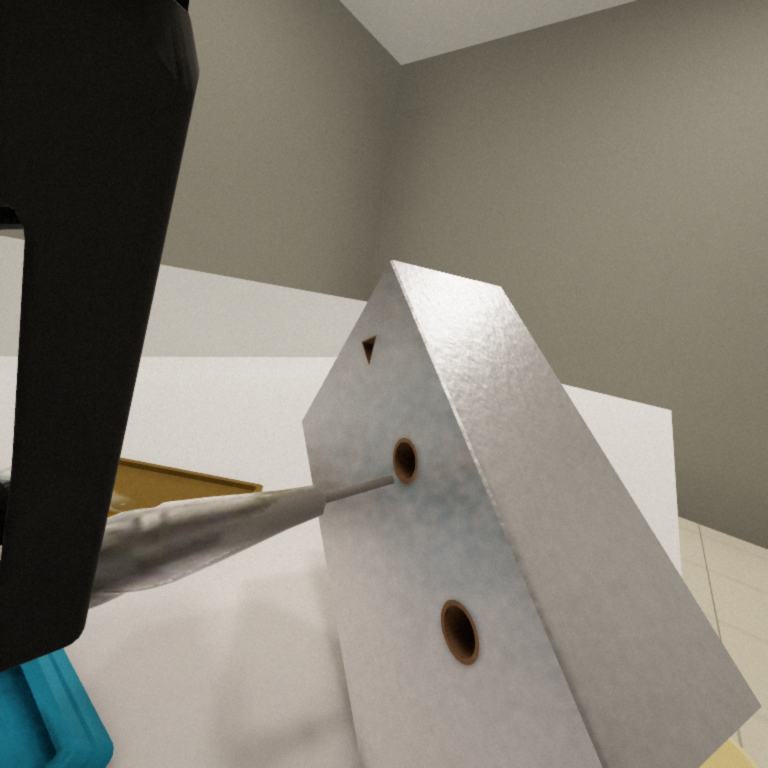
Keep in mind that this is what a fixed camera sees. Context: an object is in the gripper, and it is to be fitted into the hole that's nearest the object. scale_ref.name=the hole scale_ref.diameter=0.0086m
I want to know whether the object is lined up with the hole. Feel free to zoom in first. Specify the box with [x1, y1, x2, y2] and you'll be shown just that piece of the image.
[250, 380, 450, 580]
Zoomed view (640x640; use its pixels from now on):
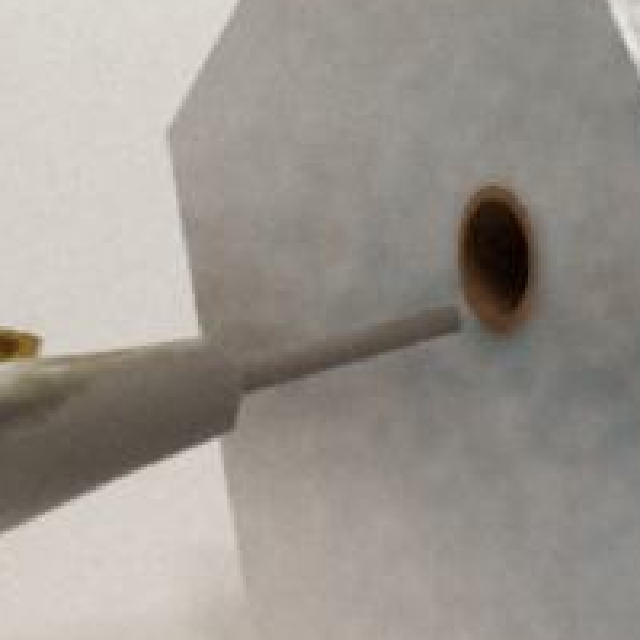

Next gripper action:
Tilt the object's back end 9° up in the image and 5° closer to the camera, pivoting on its leading end. Move the object 0.4 cm up in the image and 0.3 cm closer to the camera. Then push it straight in.

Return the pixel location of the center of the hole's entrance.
(495, 258)

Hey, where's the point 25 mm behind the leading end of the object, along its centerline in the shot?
(112, 412)

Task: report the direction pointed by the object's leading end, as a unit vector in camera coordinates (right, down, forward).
[0.88, -0.13, 0.45]

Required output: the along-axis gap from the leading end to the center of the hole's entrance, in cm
0.2 cm

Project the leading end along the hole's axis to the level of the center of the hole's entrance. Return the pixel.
(480, 315)

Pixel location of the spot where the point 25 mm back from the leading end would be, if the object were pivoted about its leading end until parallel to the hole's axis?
(115, 346)
